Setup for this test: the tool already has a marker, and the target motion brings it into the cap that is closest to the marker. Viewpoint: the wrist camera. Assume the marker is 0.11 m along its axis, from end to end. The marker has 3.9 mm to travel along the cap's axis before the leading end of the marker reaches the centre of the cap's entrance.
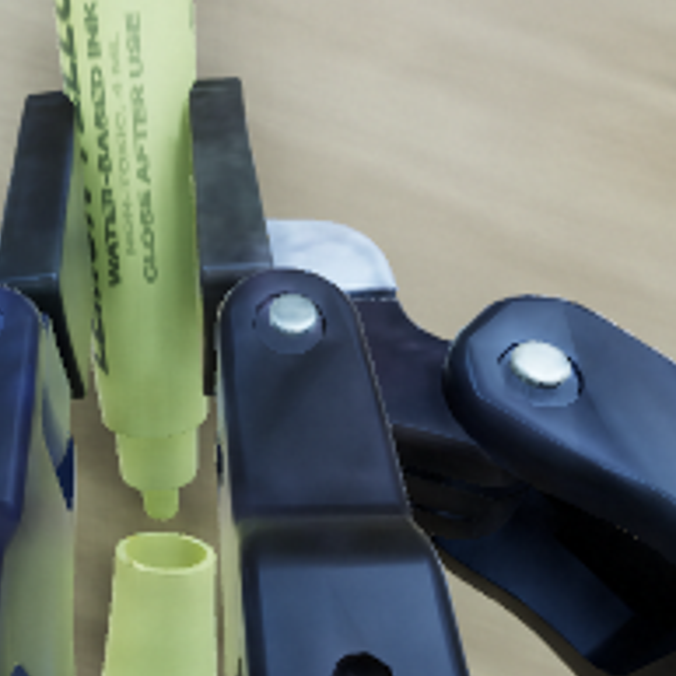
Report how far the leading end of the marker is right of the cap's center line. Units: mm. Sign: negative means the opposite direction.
-0.6
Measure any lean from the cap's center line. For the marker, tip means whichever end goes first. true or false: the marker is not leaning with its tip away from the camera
false
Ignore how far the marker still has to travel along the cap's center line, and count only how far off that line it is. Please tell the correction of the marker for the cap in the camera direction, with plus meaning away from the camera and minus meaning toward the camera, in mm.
-2.9 mm
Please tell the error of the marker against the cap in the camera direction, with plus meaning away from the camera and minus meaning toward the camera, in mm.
+2.9 mm
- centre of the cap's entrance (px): [165, 551]
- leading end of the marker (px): [162, 520]
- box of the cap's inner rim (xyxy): [124, 535, 206, 569]
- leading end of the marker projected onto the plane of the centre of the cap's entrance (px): [161, 543]
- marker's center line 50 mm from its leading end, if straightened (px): [176, 212]
